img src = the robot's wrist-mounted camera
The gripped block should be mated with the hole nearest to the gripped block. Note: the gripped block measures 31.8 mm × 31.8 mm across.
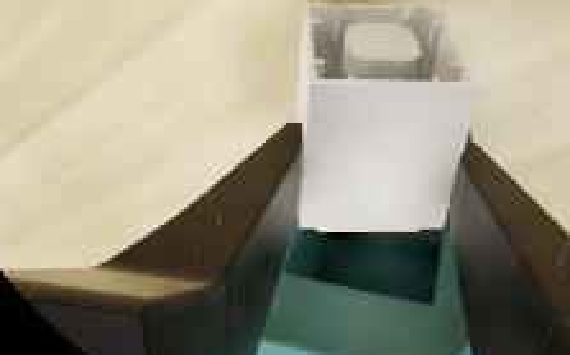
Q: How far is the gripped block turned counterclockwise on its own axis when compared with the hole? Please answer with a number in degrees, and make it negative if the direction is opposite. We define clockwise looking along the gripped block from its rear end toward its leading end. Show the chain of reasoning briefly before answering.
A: Across its leading end, its midline runs from (307, 189) to (413, 190)
Matched to the hole, that would run from (309, 175) to (414, 204)
So it's rolled about 20° counterclockwise
So: +20
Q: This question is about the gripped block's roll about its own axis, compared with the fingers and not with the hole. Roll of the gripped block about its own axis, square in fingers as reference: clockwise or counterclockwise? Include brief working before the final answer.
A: Across its leading end, its midline runs from (307, 189) to (413, 190)
Square in the fingers, that would run from (307, 182) to (415, 196)
So it's rolled about 10° counterclockwise
So: Counterclockwise
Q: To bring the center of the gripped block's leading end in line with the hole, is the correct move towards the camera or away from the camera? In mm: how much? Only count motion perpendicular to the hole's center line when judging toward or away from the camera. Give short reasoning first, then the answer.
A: Leading end at (360, 189), hole at (370, 230)
Gap along the axis ≈ 11.3 mm
Pushed straight in, it lands at (362, 223)
Its miss has a component of 7.3 px away from the camera
Scale that way ≈ 3.01 px/mm
Offset = 7.3 / 3.01 = 2.4 mm
So: 2.4 mm towards
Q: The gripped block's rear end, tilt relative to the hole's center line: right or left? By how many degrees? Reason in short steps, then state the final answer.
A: Leading end at (360, 189)
30 mm back along its center line: (375, 91)
If it were straight, that would be at (355, 86)
The difference has a component of 19.7 px right
At about 4.58 px/mm, that's 19.7 / 4.58 = 4.3 mm
Its rear end leans asin(4.3 / 30) = 8° that way, so its leading end points left
So: 8° right
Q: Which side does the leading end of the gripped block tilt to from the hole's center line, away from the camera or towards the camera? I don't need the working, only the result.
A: Away
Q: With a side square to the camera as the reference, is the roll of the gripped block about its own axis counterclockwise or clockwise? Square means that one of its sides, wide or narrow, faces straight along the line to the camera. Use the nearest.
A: Counterclockwise
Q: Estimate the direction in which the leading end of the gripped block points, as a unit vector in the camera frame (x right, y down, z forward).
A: [-0.05, 0.86, 0.51]
